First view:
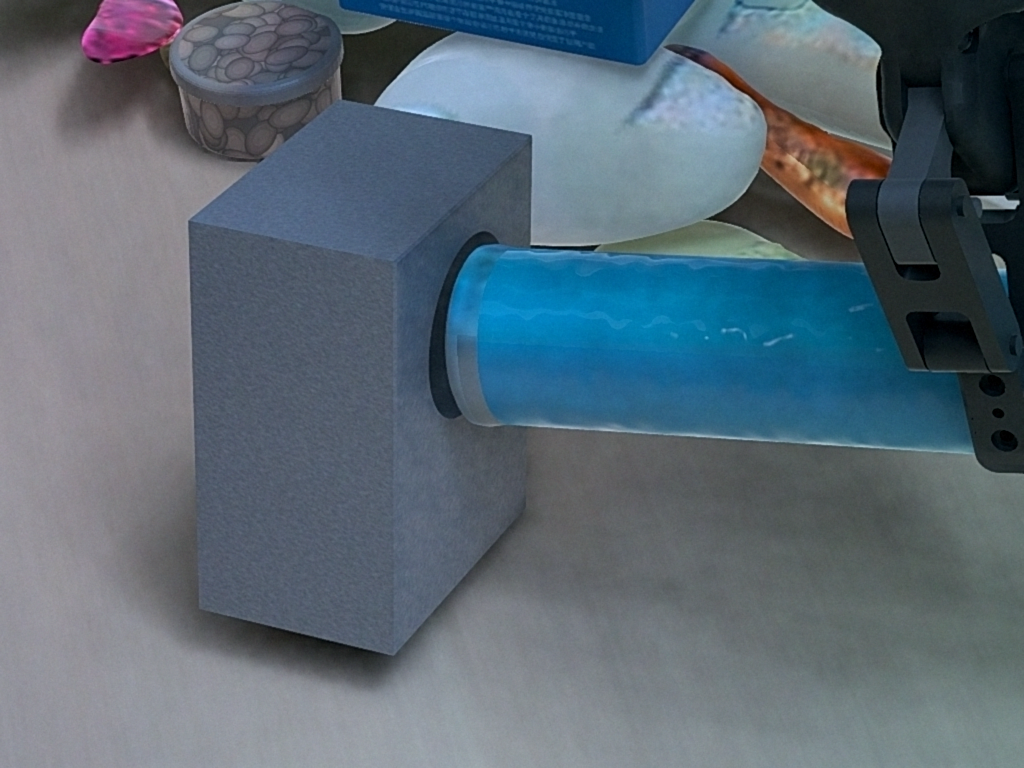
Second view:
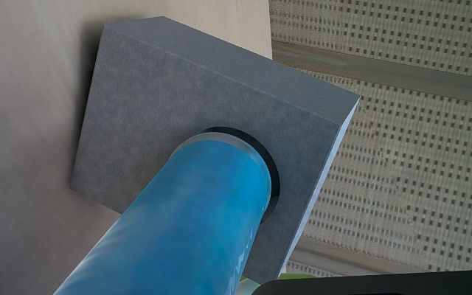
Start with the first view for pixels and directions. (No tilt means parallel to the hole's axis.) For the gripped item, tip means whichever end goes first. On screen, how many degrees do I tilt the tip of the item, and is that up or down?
8.0°, up
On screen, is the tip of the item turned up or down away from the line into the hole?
down
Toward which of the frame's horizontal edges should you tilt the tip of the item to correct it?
Toward the top edge
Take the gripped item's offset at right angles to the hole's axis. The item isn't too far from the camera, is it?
Yes, it is.
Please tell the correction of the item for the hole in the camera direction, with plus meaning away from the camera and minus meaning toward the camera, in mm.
-1.1 mm
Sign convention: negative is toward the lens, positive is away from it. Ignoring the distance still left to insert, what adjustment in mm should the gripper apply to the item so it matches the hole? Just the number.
-1.1
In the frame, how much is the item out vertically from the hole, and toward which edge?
1.8 mm, toward the bottom edge
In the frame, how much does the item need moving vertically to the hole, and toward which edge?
1.8 mm, toward the top edge
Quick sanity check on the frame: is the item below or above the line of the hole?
Below
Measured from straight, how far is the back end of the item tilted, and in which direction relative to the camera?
2.9°, toward the camera
